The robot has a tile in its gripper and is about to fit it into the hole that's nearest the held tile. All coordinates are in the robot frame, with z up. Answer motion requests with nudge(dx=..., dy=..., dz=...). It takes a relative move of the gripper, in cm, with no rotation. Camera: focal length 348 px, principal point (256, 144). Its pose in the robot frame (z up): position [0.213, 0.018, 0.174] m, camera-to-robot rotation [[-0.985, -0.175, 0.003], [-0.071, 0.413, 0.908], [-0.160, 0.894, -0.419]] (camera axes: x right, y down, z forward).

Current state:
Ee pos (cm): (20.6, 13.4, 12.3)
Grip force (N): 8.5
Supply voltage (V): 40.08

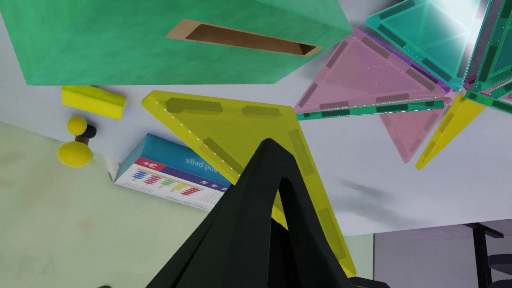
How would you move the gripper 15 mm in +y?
nudge(dx=0.0, dy=1.5, dz=0.0)
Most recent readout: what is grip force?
8.5 N
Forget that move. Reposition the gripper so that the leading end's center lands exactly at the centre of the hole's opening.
nudge(dx=-0.8, dy=-0.7, dz=-2.2)
